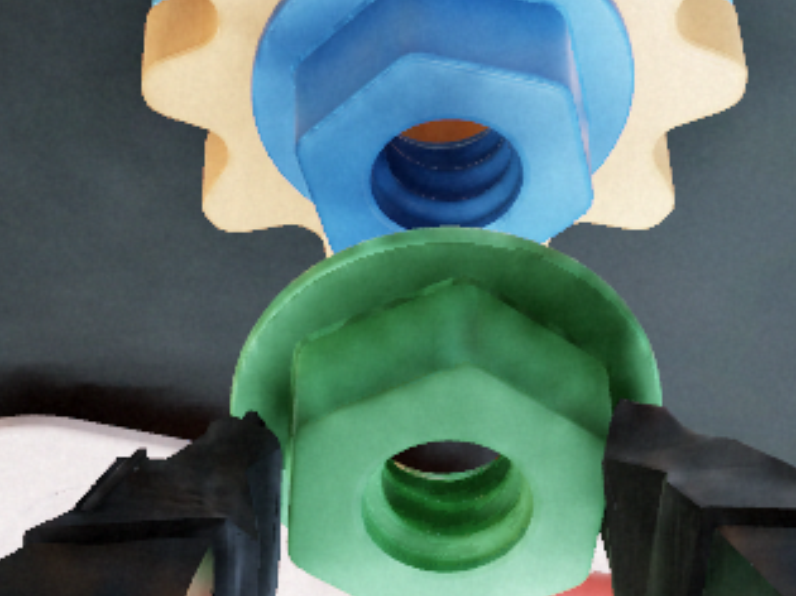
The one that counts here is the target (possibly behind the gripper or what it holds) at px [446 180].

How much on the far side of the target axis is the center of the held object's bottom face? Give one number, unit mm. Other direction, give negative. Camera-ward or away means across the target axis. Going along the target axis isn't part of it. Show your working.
Leading end at (444,408), target at (446,180)
Gap along the axis ≈ 23.6 mm
Pushed straight on, it lands at (436,205)
Its miss has a component of 23.7 px to the far side
Scale that way ≈ 8.76 px/mm
Offset = 23.7 / 8.76 = 2.7 mm
Answer: 2.7
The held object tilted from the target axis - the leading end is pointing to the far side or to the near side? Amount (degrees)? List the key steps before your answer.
Leading end at (444,408)
10 mm back along its center line: (446,488)
If it were straight, that would be at (448,506)
The difference has a component of 16.1 px to the near side
At about 8.12 px/mm, that's 16.1 / 8.12 = 2.0 mm
Its back end leans asin(2.0 / 10) = 12° that way, so its leading end points to the far side
Answer: 12° to the far side
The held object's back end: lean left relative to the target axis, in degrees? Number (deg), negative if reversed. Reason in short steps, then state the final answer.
Leading end at (444,408)
10 mm back along its center line: (446,488)
If it were straight, that would be at (448,506)
The difference has a component of 1.0 px left
At about 12.96 px/mm, that's 1.0 / 12.96 = 0.1 mm
Its back end leans asin(0.1 / 10) = 1° that way, so its leading end points right
Answer: 1
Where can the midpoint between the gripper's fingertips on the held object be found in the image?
(433,438)
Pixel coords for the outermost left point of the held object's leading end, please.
(232,418)
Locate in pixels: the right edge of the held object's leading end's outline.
(659,399)
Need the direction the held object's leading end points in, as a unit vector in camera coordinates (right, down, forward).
[0.02, -0.71, 0.71]
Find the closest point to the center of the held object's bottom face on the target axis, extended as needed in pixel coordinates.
(455,385)
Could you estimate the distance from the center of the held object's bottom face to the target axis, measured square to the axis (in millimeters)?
2.9
